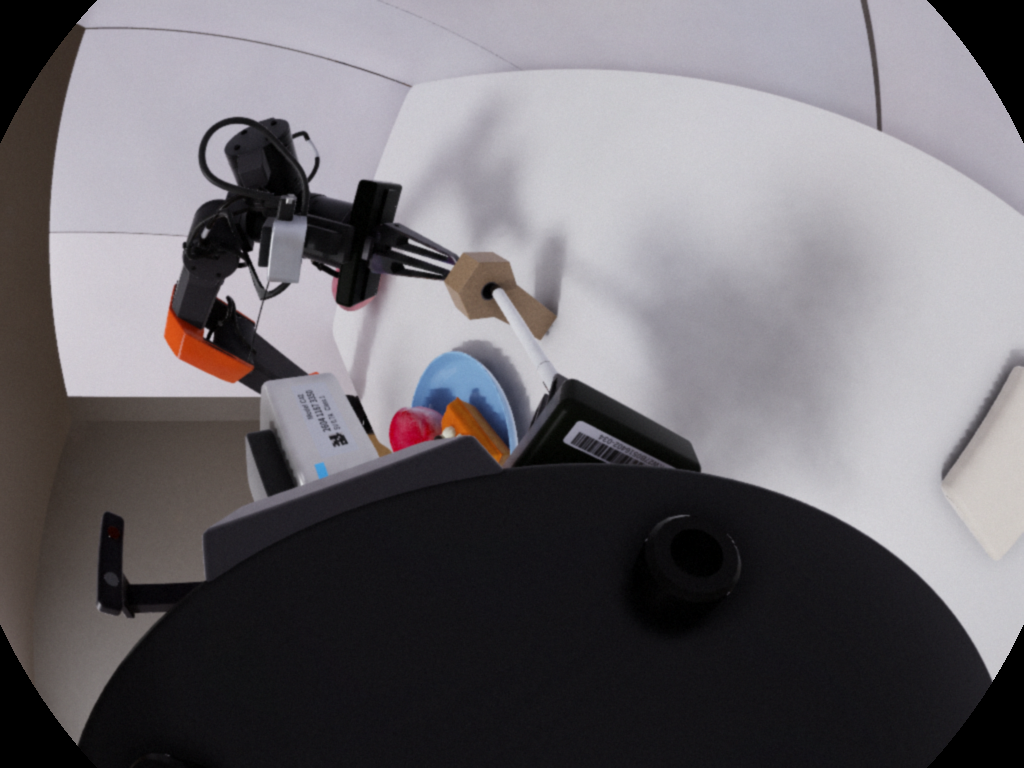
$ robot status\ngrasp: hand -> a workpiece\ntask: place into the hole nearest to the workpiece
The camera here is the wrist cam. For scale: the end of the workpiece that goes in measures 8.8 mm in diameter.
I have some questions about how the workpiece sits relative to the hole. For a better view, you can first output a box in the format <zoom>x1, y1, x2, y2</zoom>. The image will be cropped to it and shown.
<zoom>440, 230, 540, 330</zoom>
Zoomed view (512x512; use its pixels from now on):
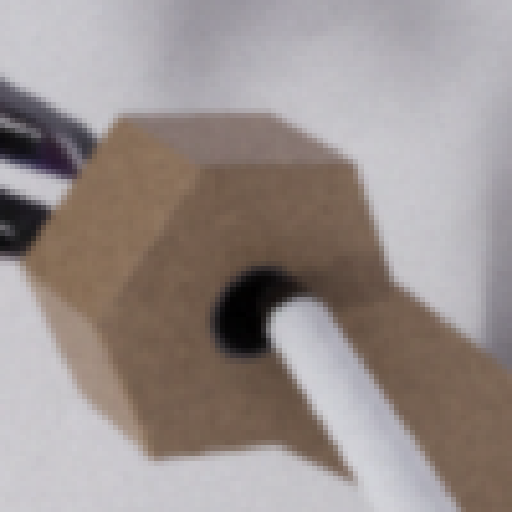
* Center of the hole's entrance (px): (255, 313)
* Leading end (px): (278, 292)
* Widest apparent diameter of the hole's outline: 89 px
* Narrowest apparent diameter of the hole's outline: 68 px
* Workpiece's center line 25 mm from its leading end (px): (336, 383)
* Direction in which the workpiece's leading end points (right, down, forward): [-0.34, -0.67, 0.66]
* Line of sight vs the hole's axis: 40°
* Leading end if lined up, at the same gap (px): (256, 314)
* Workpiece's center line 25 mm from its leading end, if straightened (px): (376, 362)
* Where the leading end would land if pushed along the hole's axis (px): (277, 291)

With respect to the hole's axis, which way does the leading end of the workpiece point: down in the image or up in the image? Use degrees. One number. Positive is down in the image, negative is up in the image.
-12

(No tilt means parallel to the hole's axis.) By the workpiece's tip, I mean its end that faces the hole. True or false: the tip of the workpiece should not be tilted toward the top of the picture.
True

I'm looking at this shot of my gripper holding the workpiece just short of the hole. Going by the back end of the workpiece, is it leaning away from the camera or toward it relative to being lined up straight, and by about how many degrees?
Toward the camera, 7°

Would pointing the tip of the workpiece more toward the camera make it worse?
No
